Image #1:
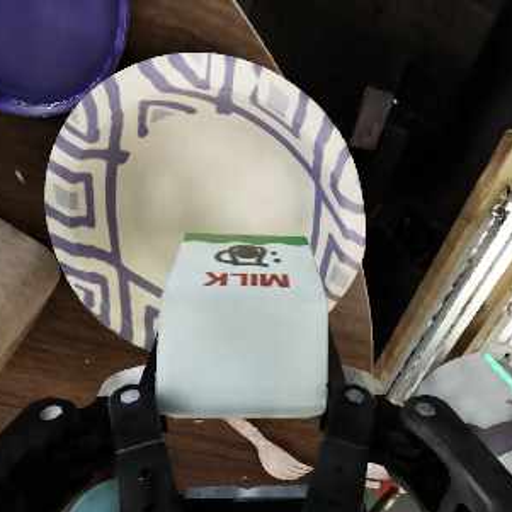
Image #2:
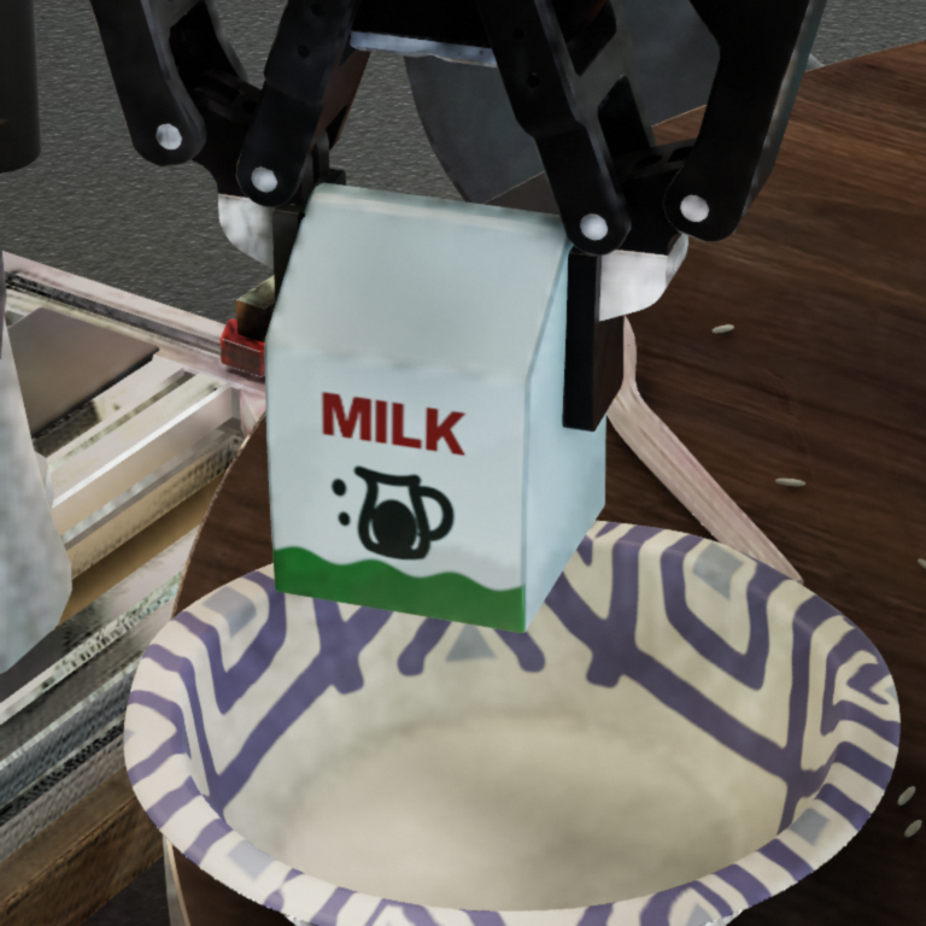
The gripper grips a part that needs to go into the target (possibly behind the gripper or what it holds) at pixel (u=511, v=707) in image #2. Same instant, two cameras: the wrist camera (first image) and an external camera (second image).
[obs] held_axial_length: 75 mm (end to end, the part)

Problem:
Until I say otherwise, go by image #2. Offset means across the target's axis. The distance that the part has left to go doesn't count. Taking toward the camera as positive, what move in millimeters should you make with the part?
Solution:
13.8 mm

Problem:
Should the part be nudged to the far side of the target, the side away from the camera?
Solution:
No

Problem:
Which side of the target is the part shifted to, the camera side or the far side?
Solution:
The far side, 13.8 mm.

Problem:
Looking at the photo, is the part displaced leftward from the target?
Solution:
Yes

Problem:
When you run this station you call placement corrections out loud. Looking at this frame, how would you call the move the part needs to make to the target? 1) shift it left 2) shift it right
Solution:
2
